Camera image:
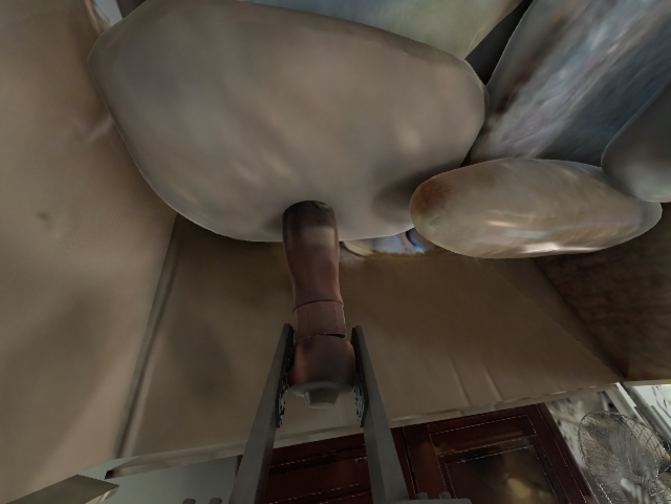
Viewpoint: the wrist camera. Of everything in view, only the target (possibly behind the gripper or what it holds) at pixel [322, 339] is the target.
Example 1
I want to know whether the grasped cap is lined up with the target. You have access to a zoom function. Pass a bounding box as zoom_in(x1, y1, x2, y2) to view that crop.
zoom_in(250, 290, 390, 430)
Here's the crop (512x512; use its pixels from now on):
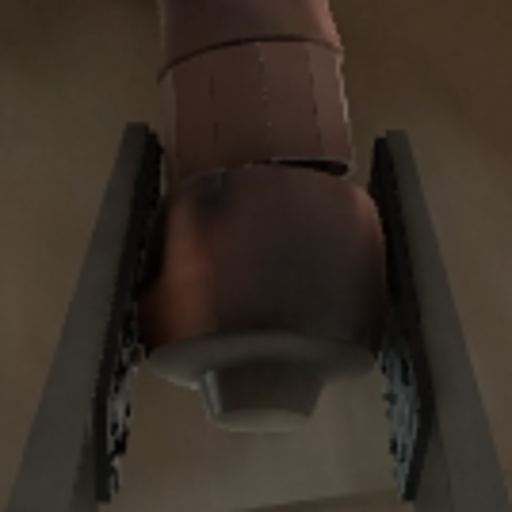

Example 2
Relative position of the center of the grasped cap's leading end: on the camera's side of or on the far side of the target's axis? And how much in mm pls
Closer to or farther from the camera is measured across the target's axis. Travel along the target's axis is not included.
Can't tell exactly from this view: somewhere between 8 mm to the camera's side and 6 mm to the far side. A closer look or another angle would help.

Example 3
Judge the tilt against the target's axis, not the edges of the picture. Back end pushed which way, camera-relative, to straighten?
Away from the camera.

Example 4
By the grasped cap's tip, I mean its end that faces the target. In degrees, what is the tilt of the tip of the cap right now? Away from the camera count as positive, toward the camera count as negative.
+13°

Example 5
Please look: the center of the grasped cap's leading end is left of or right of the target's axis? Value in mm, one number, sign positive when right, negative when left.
0

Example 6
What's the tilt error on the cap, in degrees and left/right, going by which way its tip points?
8° right
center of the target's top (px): [264, 182]
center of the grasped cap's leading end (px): [266, 215]
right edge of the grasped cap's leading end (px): [377, 213]
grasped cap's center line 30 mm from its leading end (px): [260, 417]
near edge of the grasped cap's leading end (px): [265, 164]
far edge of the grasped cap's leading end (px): [267, 257]
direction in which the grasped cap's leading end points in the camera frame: [-0.01, -0.70, 0.71]
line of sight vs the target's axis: 79°
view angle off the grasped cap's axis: 68°
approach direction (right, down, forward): [-0.15, -0.84, 0.53]
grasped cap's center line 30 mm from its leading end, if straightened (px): [289, 419]
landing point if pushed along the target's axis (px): [262, 180]
